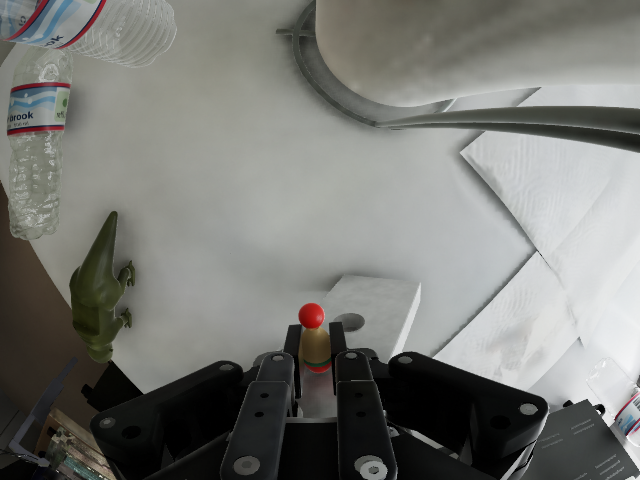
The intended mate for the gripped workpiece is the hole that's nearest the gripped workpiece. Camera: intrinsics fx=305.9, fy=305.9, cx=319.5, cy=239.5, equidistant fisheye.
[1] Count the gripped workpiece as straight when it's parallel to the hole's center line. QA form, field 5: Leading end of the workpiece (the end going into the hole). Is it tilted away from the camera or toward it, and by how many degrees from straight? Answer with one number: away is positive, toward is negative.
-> 9°

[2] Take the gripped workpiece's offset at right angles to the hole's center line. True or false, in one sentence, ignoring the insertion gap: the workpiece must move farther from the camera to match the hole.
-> True, it must move farther from the camera.

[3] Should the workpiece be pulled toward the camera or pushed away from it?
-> pushed
